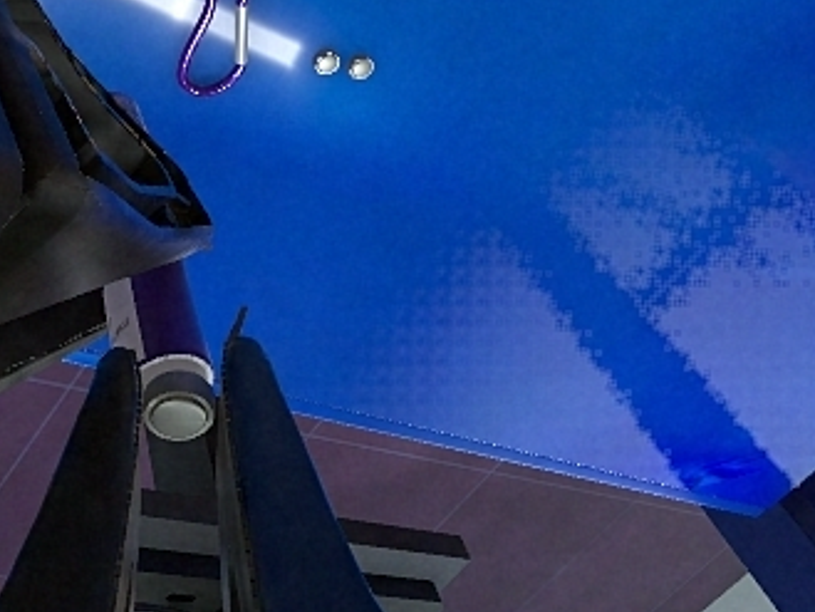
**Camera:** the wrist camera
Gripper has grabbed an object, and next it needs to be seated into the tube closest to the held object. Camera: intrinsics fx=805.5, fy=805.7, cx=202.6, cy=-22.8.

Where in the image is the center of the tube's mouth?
[168, 386]
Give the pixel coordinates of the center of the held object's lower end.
[179, 394]
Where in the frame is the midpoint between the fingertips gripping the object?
[181, 376]
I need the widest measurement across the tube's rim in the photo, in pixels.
82 px
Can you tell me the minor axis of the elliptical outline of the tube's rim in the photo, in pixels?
52 px
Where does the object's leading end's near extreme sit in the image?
[174, 368]
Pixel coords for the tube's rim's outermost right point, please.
[207, 375]
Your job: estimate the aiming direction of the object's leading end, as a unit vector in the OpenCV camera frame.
[-0.01, -0.39, 0.92]
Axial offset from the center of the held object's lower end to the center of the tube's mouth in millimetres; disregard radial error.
5.9 mm
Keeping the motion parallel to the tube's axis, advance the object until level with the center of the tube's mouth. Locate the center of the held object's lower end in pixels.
[170, 353]
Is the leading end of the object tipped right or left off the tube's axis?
right
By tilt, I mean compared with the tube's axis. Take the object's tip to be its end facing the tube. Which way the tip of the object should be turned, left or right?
It should be turned to the left.
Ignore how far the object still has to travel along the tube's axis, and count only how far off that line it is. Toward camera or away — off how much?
6.2 mm toward the camera.
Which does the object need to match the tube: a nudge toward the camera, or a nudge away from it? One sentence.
It needs a nudge away from the camera.
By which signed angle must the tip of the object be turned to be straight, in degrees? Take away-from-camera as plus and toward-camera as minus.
-5.5°
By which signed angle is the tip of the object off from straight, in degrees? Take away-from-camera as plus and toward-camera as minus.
+5.5°
